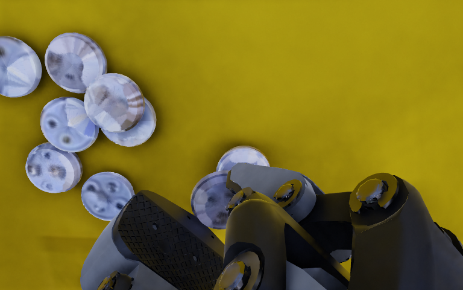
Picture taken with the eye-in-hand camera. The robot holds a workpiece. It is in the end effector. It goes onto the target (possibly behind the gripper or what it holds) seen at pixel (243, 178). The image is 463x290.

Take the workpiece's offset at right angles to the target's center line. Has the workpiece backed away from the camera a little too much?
Yes
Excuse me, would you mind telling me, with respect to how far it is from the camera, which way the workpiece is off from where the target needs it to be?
Too far from the camera
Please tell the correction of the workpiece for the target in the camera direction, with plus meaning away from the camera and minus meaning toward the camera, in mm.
-1 mm
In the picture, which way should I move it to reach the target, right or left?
right
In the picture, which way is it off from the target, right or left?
left
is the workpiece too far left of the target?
yes
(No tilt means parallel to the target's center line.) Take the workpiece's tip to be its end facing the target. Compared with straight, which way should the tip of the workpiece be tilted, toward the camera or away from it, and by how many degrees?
Away from the camera, 7.7°
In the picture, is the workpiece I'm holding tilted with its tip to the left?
Yes
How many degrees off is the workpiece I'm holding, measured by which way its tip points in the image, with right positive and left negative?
-10.9°
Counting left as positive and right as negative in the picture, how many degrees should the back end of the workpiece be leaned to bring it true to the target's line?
10.9°
